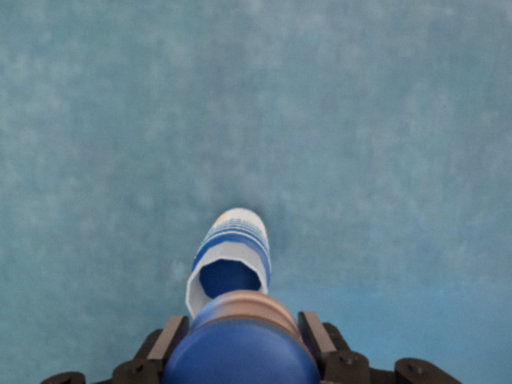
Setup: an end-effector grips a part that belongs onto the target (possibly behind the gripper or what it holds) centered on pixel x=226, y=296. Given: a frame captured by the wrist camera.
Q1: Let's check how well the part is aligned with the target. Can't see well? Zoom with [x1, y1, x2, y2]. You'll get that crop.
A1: [150, 194, 340, 384]
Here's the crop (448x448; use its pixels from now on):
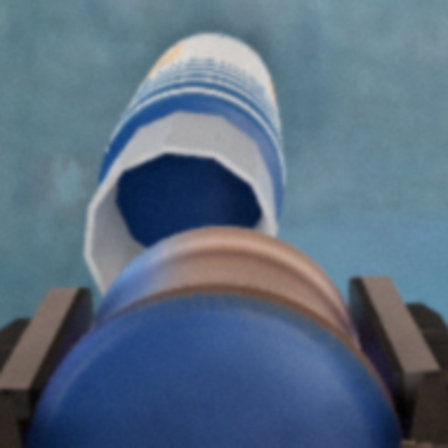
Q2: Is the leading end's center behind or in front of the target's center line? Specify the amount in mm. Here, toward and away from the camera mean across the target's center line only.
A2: Behind, 8.2 mm
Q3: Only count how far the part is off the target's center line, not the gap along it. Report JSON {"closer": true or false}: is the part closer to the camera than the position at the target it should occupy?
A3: {"closer": false}
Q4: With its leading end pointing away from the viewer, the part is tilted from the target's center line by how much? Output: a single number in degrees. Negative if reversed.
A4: 5
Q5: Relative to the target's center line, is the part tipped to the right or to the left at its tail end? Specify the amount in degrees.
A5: Left, 1°
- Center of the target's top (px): [180, 240]
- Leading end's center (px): [223, 364]
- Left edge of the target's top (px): [83, 229]
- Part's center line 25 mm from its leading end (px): [217, 439]
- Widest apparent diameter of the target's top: 194 px
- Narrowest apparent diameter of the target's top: 186 px
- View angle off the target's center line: 21°
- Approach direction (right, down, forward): [-0.01, -0.07, 1.00]
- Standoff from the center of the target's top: 33.0 mm
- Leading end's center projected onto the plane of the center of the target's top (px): [226, 284]
